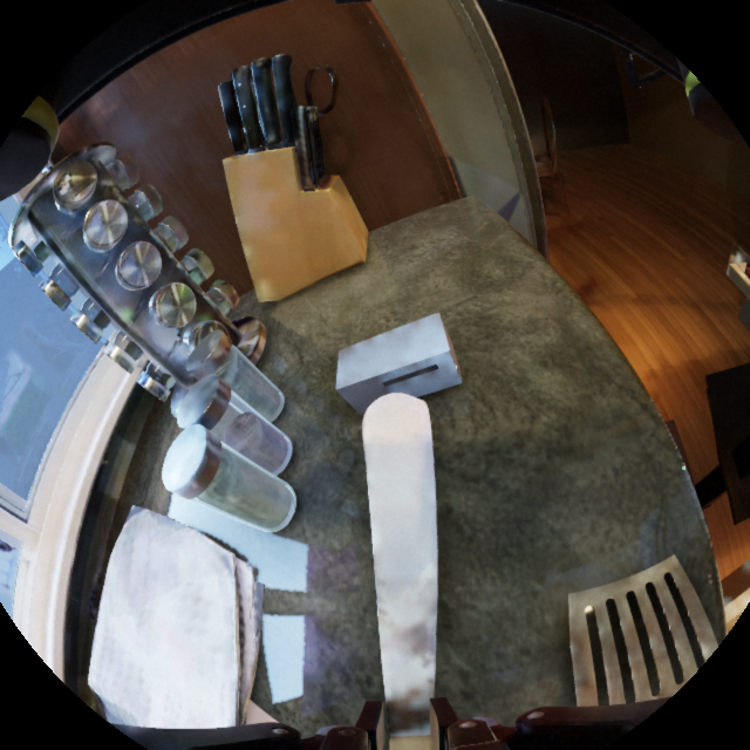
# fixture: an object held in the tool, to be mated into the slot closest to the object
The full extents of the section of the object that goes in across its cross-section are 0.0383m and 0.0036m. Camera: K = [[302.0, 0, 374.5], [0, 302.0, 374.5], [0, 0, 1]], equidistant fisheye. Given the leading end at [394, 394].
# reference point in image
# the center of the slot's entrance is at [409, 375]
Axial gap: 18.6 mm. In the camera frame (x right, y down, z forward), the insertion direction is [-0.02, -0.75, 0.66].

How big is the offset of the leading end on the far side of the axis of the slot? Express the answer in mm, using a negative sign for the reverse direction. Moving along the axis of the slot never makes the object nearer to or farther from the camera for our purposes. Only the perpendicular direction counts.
-6.1

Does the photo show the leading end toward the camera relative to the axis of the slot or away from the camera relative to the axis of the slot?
toward

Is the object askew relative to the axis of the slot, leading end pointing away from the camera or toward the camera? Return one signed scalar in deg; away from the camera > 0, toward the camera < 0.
1

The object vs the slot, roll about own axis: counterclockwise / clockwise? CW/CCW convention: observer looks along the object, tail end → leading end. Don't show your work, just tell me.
clockwise

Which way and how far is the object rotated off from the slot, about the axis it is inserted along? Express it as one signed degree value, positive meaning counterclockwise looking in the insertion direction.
-21°

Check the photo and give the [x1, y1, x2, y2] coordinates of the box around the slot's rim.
[380, 364, 439, 386]

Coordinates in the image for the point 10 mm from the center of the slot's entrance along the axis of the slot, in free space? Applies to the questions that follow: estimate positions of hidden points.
[411, 387]

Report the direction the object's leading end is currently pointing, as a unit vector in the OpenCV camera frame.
[-0.02, -0.73, 0.68]

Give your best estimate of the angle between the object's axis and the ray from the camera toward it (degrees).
51°

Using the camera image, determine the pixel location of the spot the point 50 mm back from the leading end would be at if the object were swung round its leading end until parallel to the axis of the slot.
[400, 470]

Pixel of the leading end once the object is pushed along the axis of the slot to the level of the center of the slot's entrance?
[393, 371]
